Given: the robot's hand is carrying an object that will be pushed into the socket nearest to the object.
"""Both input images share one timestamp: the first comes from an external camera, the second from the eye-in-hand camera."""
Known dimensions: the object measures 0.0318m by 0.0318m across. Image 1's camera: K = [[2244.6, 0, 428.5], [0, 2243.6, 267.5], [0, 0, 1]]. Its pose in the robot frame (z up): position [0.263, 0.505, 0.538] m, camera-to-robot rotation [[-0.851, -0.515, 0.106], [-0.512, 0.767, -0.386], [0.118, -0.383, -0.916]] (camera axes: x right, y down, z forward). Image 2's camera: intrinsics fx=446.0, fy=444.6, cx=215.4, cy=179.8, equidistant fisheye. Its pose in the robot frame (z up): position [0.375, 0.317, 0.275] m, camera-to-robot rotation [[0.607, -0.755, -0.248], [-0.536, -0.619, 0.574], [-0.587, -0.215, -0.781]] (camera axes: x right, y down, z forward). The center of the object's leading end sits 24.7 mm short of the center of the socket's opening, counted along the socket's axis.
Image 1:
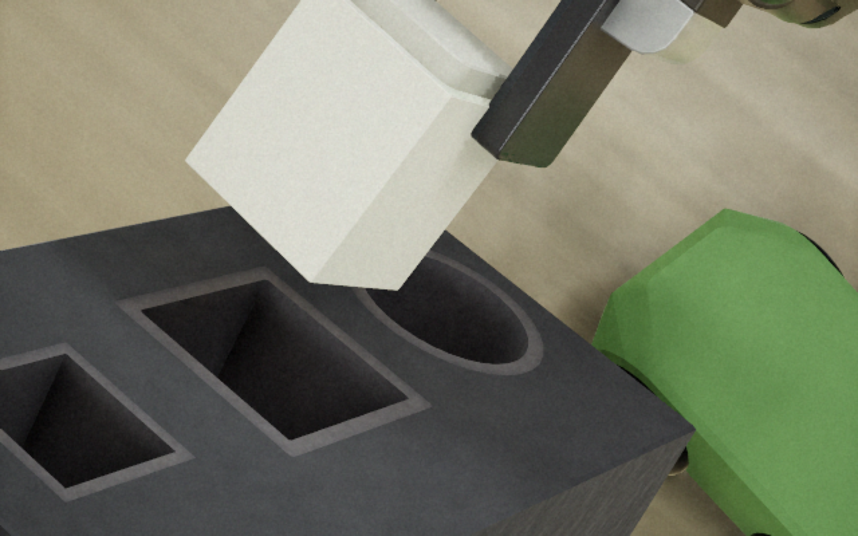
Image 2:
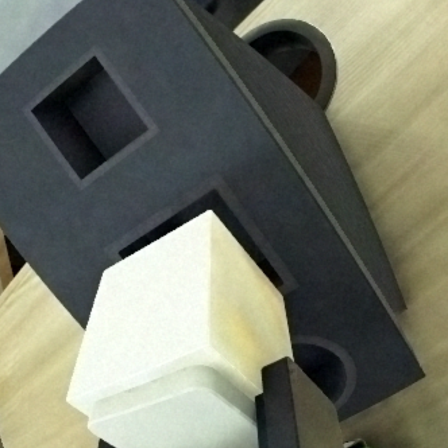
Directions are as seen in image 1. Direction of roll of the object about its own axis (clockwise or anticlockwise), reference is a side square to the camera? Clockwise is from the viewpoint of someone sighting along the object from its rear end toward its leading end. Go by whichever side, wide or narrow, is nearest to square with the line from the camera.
clockwise

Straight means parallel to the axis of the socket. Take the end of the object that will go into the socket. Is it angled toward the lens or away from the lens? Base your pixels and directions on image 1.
Toward the lens

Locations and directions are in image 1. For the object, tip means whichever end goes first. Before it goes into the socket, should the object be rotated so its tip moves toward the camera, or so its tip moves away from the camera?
It should be rotated so its tip moves away from the camera.

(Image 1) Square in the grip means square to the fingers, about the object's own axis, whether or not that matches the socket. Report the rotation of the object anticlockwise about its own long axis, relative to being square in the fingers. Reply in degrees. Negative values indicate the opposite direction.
0.4

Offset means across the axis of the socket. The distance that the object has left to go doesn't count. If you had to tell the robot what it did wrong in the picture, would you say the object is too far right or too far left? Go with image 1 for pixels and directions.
I'd say it's too far left.

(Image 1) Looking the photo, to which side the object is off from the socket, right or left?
Left

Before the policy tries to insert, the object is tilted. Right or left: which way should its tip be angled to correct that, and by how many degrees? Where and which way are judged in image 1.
Right, 9.5 degrees

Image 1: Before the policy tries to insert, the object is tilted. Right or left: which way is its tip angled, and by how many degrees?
Left, 9.5 degrees

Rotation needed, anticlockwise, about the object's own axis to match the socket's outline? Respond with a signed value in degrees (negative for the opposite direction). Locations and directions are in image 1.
1.4

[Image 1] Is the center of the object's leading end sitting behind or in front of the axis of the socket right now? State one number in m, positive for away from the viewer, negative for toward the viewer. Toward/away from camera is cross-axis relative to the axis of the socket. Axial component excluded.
-0.003

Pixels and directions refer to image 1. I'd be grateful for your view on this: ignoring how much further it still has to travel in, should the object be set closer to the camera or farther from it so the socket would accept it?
farther

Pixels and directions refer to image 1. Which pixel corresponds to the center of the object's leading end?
(293, 227)

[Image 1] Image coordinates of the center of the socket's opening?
(277, 355)

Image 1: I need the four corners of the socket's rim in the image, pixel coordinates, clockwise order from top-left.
(139, 310), (266, 279), (409, 398), (289, 440)

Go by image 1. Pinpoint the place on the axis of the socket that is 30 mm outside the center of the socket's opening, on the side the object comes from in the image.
(349, 216)

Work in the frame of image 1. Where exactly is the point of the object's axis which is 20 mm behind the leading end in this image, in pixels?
(362, 135)

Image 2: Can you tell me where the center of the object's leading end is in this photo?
(194, 285)

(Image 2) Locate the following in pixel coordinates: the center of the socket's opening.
(200, 269)

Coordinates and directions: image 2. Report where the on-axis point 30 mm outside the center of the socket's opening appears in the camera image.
(188, 323)

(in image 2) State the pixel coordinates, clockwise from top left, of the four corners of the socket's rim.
(117, 252), (214, 187), (285, 283), (188, 337)

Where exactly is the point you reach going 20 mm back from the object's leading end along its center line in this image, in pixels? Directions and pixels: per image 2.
(191, 347)

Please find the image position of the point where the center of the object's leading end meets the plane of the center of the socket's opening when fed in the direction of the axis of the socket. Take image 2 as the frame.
(204, 245)

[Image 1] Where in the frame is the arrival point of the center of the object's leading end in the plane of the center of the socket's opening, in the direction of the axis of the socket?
(235, 342)

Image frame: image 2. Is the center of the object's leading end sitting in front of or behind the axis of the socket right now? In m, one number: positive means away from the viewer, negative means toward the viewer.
-0.008
